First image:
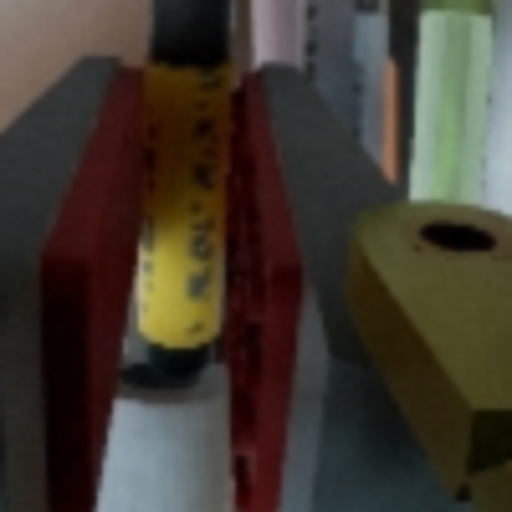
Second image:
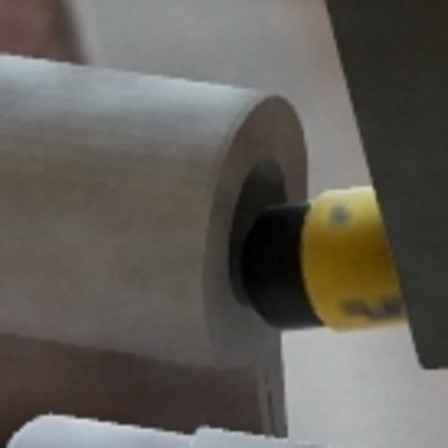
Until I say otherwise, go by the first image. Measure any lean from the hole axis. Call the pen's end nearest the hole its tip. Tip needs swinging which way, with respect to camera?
Toward the camera.
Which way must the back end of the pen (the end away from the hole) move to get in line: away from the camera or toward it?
Away from the camera
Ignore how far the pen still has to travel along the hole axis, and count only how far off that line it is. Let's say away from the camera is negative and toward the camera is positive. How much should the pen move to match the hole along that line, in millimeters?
+1.7 mm
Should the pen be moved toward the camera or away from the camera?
toward the camera
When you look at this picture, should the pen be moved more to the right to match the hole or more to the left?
left
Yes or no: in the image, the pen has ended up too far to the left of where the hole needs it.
No
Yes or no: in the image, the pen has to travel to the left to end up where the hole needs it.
Yes
